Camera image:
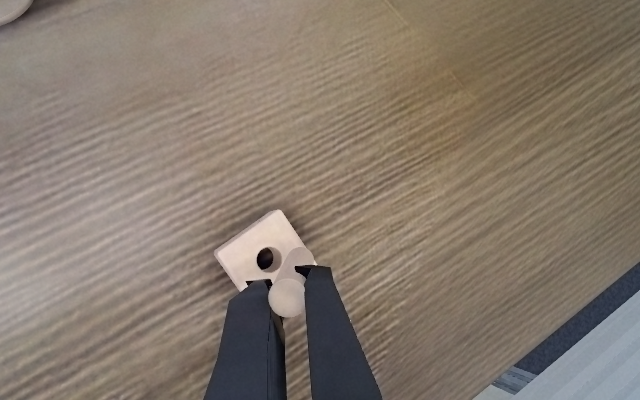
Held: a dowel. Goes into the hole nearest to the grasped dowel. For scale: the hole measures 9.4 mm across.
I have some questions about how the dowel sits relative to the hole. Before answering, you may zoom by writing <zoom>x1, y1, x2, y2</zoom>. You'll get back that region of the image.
<zoom>220, 190, 370, 340</zoom>
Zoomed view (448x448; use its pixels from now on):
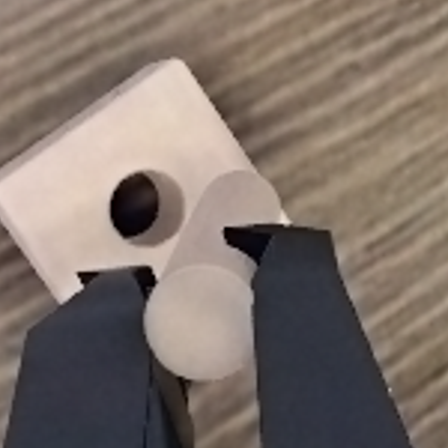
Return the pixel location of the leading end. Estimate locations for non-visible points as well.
x=239, y=210
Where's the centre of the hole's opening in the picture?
x=147, y=208
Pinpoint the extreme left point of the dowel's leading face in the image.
x=199, y=209
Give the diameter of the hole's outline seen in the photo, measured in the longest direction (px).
78 px
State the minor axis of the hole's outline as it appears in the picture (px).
75 px
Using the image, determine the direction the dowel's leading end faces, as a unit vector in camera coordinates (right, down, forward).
[0.02, -0.03, 1.00]
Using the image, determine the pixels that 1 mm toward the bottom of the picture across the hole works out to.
7.8
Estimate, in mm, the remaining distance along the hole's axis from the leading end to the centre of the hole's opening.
Can't tell exactly from nearly end-on: roughly 23 to 43 mm. A side view would help.
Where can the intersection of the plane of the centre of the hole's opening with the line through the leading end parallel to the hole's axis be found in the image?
x=174, y=198
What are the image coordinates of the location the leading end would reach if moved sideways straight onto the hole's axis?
x=208, y=222
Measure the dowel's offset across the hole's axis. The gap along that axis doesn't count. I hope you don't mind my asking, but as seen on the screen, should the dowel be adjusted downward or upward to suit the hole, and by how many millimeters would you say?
Downward, 1.2 mm
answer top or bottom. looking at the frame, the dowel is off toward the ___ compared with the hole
top
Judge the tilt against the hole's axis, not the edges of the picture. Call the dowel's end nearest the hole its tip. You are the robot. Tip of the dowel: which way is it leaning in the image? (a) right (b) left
a
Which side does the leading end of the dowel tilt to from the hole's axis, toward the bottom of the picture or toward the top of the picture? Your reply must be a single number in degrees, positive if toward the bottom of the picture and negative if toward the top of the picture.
-6
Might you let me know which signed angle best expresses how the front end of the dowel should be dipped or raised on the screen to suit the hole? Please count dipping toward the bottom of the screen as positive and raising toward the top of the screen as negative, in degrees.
+6°
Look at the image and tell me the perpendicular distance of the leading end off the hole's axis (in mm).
3.7 mm
